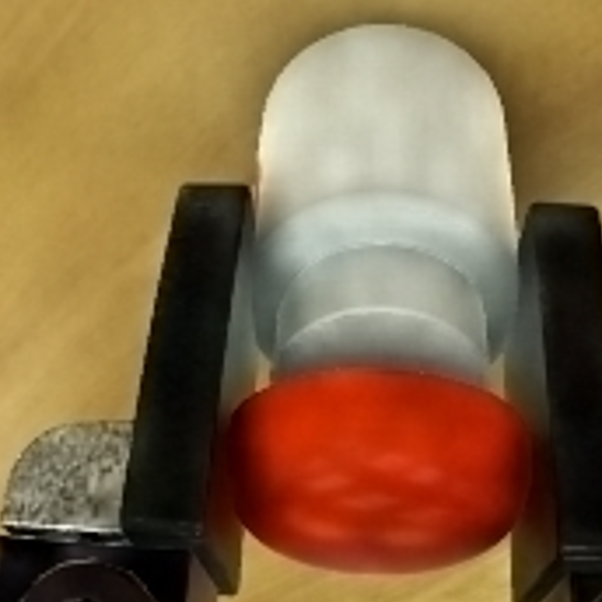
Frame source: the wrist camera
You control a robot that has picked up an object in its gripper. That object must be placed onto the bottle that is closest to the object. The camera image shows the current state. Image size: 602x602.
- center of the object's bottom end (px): (378, 440)
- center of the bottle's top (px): (380, 393)
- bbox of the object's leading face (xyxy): [226, 364, 530, 495]
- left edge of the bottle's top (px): (268, 392)
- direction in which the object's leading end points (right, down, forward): [0.02, -0.87, 0.49]
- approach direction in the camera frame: [-0.01, -0.73, 0.68]
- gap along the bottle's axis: 4 mm
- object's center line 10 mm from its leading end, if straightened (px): (377, 527)
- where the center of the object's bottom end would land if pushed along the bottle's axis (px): (378, 409)
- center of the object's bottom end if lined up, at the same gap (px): (380, 425)

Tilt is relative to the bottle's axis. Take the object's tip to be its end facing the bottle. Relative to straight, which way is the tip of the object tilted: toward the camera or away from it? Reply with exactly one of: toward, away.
toward

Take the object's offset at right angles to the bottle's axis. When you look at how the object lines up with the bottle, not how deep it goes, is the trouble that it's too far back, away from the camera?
Yes

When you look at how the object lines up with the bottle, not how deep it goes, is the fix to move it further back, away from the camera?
No
